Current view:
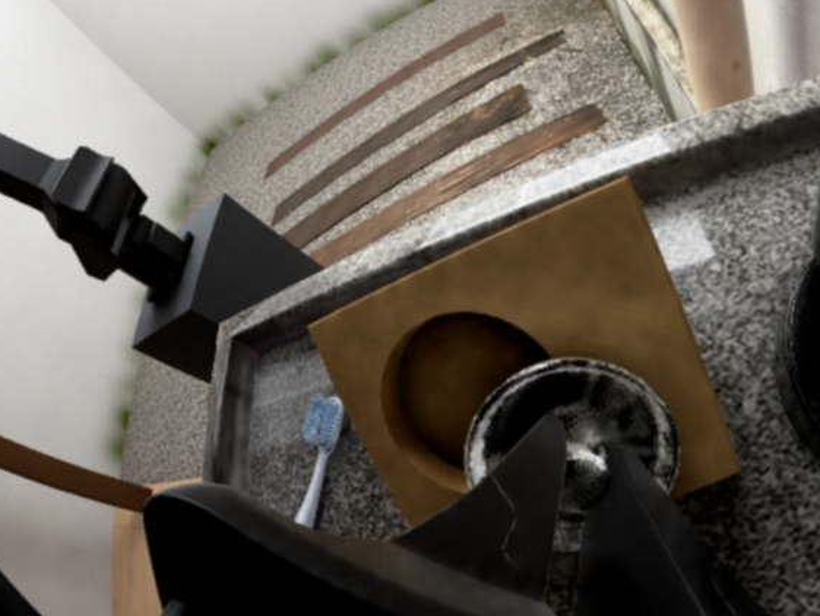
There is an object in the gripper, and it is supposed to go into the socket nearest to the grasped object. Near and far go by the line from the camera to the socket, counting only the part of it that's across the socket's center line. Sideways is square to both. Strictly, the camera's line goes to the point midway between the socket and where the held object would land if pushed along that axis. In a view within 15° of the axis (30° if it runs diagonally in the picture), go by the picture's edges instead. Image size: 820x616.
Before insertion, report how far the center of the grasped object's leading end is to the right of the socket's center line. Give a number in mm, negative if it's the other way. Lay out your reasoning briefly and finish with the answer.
Leading end at x=571, y=449, socket at x=470, y=410
Gap along the axis ≈ 4.9 mm
Pushed straight in, it lands at x=573, y=439
Its miss has a component of 105.8 px right
Scale that way ≈ 4.37 px/mm
Offset = 105.8 / 4.37 = 24.2 mm
=> 24.2
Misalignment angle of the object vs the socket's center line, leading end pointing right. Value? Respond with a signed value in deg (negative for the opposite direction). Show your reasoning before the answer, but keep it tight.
Leading end at x=571, y=449
10 mm back along its center line: x=575, y=470
If it were straight, that would be at x=566, y=471
The difference has a component of 7.2 px right
At about 4.96 px/mm, that's 7.2 / 4.96 = 1.5 mm
Its back end leans asin(1.5 / 10) = 9° that way, so its leading end points left
=> -9
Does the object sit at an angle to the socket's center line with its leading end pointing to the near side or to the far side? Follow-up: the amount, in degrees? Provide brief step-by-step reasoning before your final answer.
Leading end at x=571, y=449
10 mm back along its center line: x=575, y=470
If it were straight, that would be at x=566, y=471
The difference has a component of 4.0 px to the near side
At about 4.36 px/mm, that's 4.0 / 4.36 = 0.9 mm
Its back end leans asin(0.9 / 10) = 5° that way, so its leading end points to the far side
=> far side, 5 degrees
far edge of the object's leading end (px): x=533, y=523
